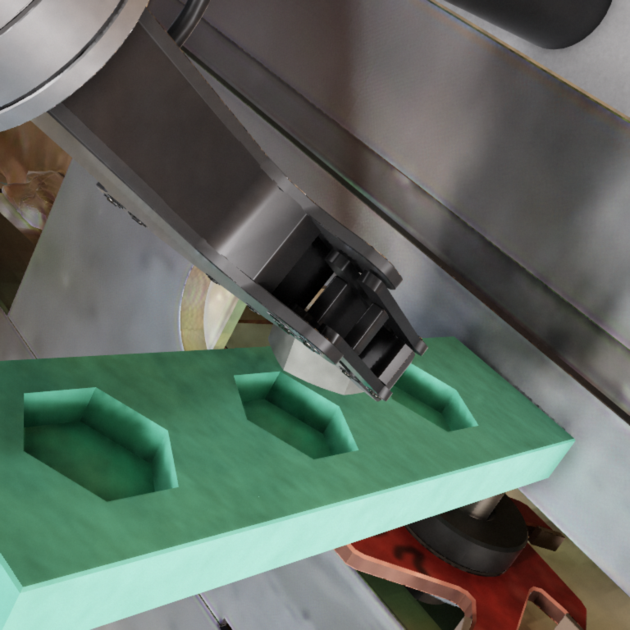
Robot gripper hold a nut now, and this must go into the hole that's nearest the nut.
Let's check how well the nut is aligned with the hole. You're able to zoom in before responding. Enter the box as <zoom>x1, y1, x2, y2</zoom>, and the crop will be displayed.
<zoom>160, 260, 380, 480</zoom>
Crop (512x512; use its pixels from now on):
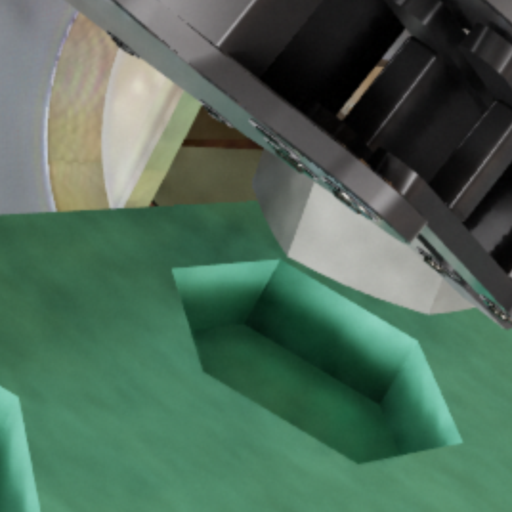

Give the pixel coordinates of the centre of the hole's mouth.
(316, 355)

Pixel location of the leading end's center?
(382, 243)

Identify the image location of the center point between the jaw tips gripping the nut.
(427, 188)

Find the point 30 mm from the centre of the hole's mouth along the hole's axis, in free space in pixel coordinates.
(425, 168)

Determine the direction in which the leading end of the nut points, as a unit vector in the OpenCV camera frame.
[-0.32, 0.87, 0.37]

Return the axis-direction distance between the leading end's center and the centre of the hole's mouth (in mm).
12.2

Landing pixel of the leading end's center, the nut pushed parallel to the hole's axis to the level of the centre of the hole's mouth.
(340, 315)

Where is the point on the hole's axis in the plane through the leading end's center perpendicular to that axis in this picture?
(359, 281)

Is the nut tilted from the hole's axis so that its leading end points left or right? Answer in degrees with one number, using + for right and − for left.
8.5

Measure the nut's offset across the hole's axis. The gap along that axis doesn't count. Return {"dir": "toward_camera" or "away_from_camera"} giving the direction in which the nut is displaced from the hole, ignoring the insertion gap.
{"dir": "away_from_camera"}

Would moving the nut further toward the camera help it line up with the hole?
Yes

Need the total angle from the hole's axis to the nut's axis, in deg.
8.5
